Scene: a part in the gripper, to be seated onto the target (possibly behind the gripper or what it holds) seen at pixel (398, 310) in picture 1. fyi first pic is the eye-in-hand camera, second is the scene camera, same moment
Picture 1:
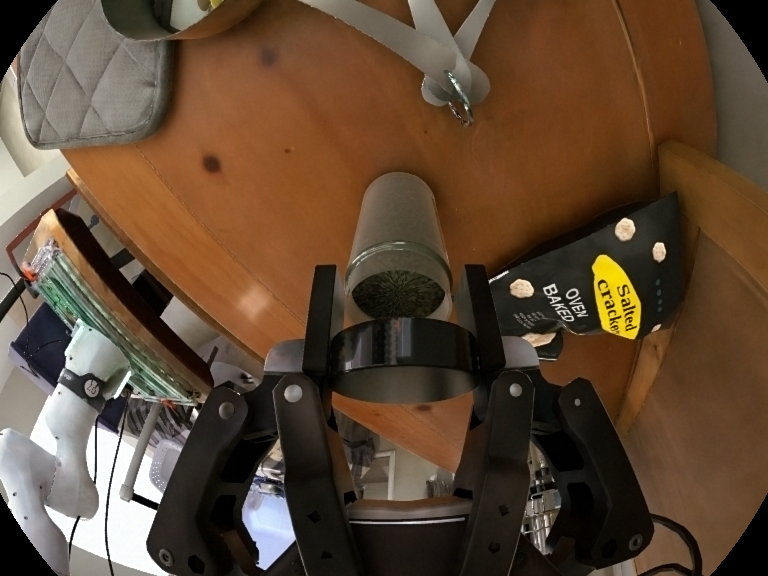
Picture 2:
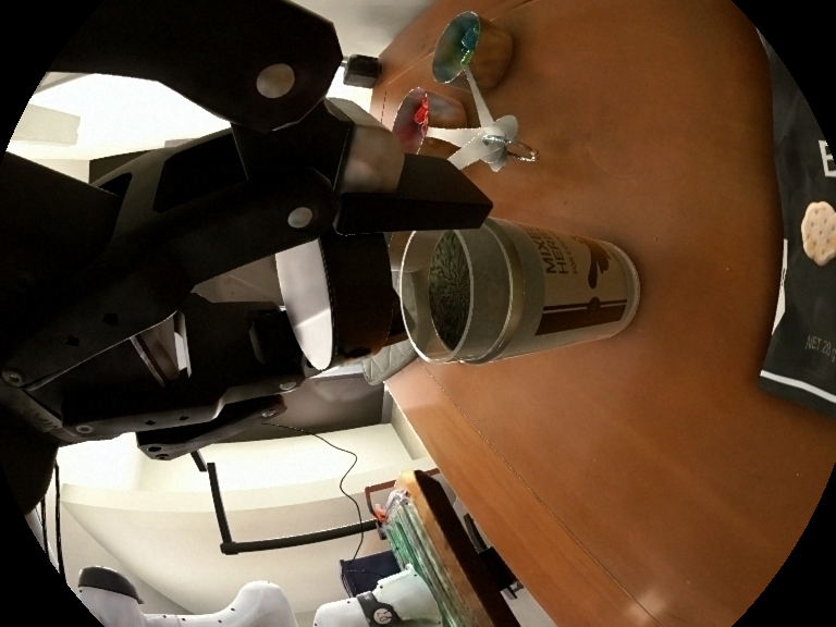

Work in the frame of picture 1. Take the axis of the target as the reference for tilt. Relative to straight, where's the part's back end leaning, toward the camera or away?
It's leaning away from the camera.

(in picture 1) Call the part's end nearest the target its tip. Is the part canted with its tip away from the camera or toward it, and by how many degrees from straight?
Tip toward the camera, 15°

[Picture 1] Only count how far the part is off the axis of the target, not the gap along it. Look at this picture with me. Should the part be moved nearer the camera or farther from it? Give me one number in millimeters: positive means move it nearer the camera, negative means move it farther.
-5.4 mm

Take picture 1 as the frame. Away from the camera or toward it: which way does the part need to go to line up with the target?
away

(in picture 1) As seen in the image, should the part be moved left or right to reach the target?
Left

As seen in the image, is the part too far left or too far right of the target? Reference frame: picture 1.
Too far right

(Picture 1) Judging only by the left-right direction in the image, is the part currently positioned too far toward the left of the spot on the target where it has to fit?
No
